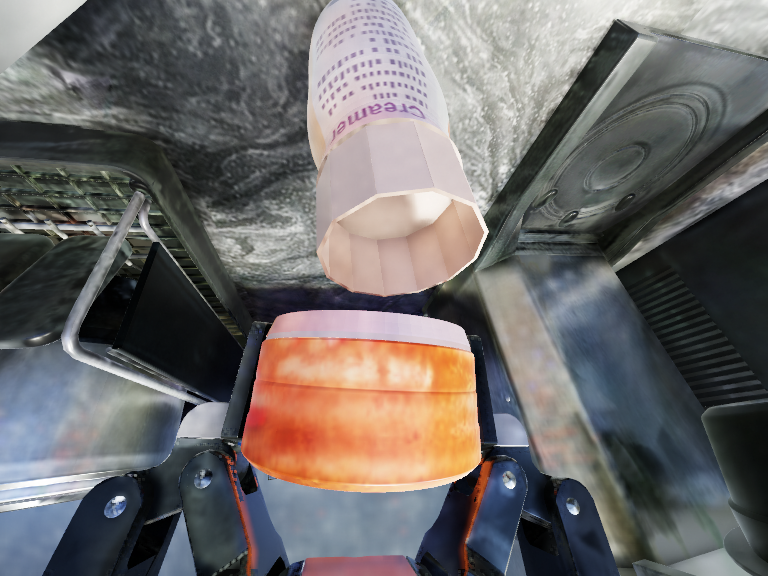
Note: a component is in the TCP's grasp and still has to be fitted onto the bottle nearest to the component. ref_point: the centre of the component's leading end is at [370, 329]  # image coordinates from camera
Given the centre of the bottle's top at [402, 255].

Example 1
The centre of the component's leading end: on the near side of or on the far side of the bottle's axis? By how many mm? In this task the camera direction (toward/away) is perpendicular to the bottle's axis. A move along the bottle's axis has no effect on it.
Far side, 6.6 mm
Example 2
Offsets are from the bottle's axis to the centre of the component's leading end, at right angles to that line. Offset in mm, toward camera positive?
-6.6 mm
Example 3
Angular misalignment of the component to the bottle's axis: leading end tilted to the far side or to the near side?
Near side
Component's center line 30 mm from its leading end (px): [364, 420]
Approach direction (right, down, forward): [-0.12, -0.86, 0.50]
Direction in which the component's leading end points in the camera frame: [0.05, -0.96, 0.29]
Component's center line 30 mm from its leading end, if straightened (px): [380, 420]
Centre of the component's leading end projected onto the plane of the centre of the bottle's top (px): [364, 271]
